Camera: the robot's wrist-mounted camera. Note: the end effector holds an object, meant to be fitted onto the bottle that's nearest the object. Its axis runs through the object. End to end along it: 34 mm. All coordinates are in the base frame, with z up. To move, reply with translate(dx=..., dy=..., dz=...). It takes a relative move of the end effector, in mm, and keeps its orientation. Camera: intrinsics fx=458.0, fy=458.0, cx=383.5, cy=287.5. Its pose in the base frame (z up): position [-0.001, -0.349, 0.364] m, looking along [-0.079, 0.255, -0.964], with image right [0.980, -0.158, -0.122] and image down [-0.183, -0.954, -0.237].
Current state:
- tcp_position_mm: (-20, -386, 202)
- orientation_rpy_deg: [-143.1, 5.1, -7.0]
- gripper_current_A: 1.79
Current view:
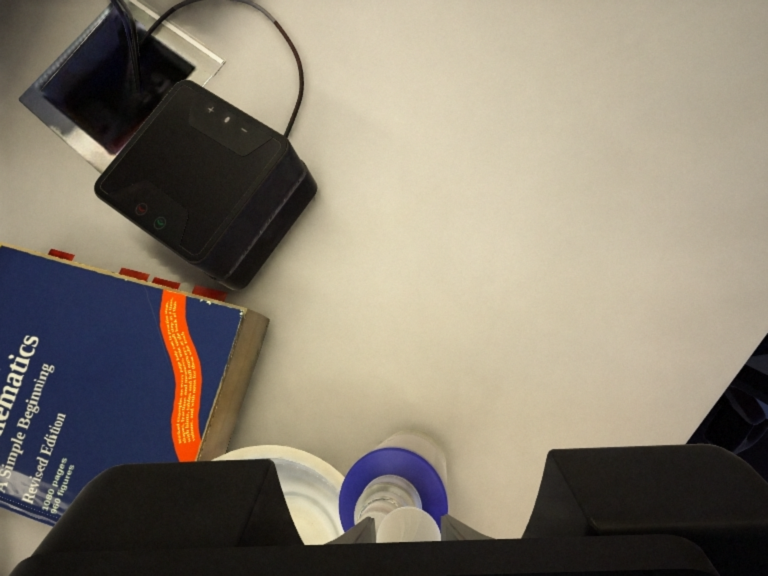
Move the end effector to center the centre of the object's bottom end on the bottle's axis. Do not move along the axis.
translate(dx=-12, dy=2, dz=0)
